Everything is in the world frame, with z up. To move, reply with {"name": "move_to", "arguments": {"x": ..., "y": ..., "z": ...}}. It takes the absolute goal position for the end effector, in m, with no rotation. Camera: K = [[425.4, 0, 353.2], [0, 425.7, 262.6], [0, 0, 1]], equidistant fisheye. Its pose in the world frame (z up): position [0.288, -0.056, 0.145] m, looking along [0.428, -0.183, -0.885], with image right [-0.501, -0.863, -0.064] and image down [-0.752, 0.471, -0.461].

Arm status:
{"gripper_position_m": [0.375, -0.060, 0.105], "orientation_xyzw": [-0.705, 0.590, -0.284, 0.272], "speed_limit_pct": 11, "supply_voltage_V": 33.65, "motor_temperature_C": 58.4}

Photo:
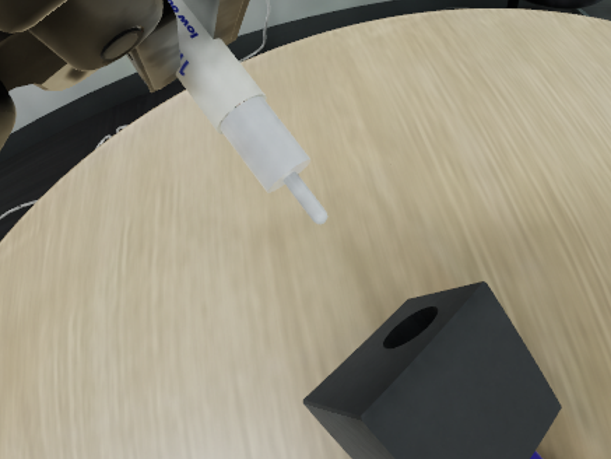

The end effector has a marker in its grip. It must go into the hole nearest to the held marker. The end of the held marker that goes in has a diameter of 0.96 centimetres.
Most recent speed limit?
11%
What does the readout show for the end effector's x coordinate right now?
0.375 m
